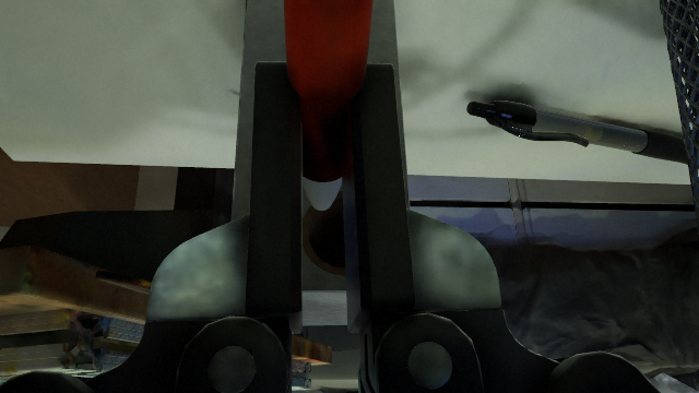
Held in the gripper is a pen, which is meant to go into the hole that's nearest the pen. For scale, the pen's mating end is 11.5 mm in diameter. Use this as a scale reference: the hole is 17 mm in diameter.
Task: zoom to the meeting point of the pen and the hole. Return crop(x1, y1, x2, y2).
crop(220, 10, 500, 290)
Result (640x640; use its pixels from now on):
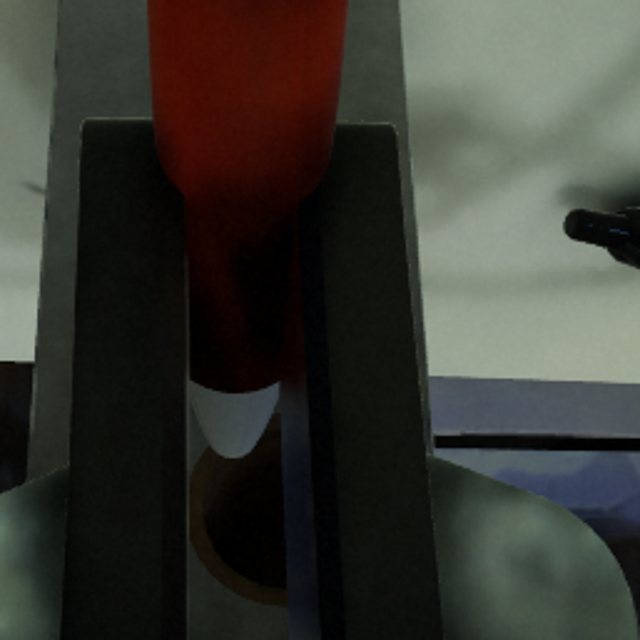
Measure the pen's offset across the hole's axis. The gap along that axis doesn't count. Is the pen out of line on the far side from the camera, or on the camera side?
On the far side from the camera, 1.5 mm.
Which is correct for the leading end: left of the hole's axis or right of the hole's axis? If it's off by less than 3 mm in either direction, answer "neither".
Left
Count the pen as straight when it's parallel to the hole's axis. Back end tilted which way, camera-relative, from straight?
Away from the camera.
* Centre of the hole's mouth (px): (286, 506)
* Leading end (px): (232, 440)
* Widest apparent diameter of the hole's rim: 167 px
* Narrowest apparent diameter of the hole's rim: 158 px
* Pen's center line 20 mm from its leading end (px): (236, 306)
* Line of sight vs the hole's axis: 19°
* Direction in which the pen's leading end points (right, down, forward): [-0.06, 0.52, 0.85]
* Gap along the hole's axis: 1.29 cm
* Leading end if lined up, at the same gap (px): (294, 461)
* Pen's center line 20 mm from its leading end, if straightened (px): (235, 341)
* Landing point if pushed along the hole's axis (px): (230, 487)
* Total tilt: 9°
